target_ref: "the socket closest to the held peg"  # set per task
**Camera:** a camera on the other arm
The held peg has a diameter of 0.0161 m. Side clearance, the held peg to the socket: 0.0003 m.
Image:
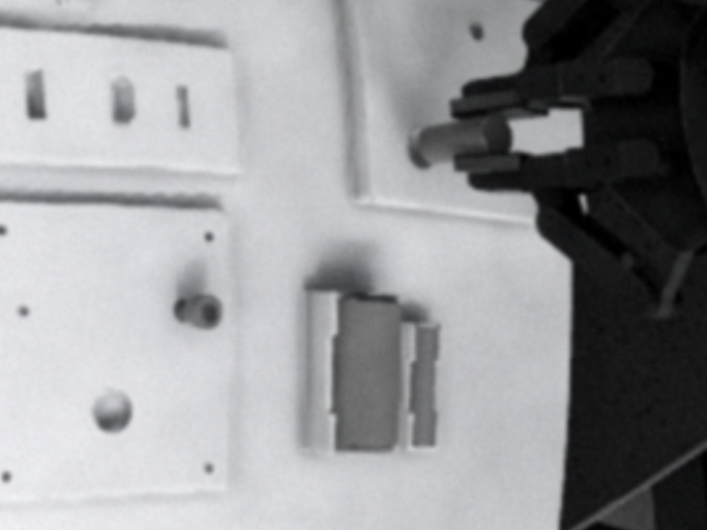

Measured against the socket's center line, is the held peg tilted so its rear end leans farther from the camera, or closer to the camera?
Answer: Closer
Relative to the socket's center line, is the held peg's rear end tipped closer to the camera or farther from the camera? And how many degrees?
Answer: 10° closer
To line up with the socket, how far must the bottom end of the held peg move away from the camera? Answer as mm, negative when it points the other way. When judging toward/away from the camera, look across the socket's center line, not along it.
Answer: 6.0
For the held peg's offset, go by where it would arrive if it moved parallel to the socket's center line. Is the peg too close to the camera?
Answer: Yes.
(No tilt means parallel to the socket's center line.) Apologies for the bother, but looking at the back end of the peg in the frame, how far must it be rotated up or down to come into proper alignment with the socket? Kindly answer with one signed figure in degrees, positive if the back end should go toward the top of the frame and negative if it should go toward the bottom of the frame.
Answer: -2°
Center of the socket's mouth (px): (421, 149)
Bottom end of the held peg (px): (432, 145)
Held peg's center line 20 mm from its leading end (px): (458, 141)
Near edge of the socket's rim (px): (408, 151)
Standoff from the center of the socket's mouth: 14.0 mm
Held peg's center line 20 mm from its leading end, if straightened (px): (464, 142)
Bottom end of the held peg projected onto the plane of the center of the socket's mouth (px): (411, 147)
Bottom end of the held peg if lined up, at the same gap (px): (442, 147)
